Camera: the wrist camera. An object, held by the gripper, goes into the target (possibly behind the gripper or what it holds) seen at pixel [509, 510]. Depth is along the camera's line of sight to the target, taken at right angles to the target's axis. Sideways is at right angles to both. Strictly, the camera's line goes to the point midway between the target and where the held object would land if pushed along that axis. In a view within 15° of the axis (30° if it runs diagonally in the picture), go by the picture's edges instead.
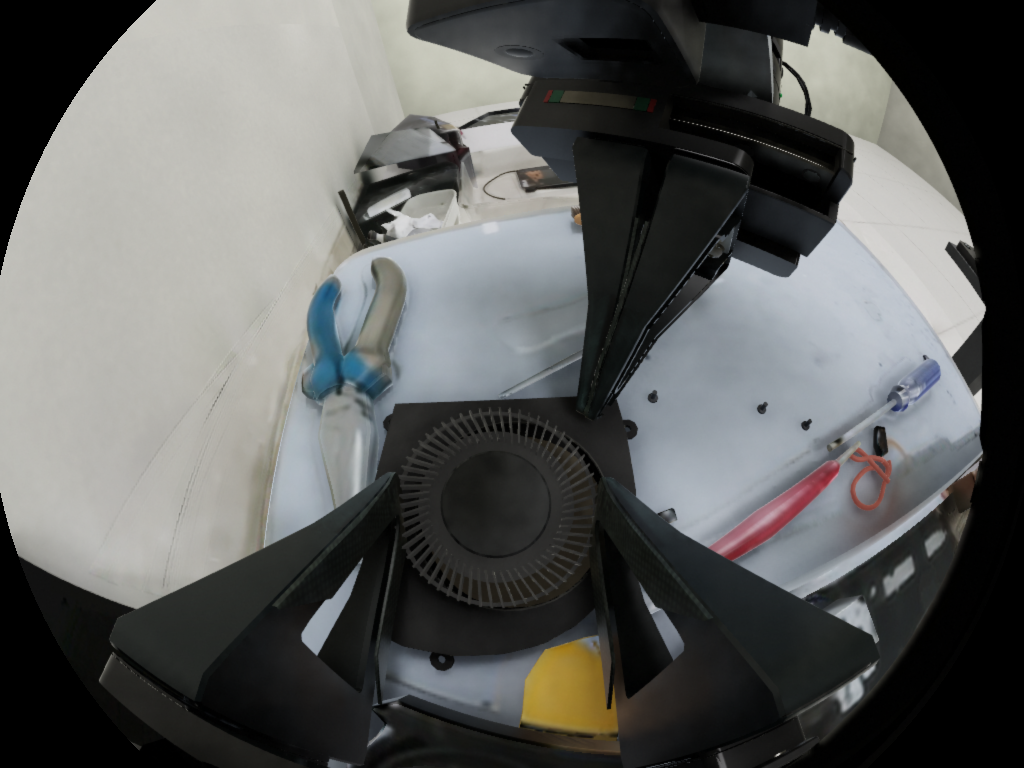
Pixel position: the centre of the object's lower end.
[496, 505]
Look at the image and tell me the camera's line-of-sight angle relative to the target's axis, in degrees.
17
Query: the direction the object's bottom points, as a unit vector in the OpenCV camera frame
[-0.02, 0.47, 0.88]
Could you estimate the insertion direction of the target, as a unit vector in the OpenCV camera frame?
[0.14, 0.56, 0.82]
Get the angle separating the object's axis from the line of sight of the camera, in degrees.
9
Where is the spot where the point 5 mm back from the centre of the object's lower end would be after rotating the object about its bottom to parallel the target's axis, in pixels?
[492, 501]
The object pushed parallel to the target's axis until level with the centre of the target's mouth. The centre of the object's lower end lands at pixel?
[499, 510]
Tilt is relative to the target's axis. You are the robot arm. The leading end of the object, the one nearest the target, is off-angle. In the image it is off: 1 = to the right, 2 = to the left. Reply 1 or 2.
2
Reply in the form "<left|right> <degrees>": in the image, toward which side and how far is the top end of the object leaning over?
right 4
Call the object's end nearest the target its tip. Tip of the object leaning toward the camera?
No
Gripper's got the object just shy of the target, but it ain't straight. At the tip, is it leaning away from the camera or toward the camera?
Away
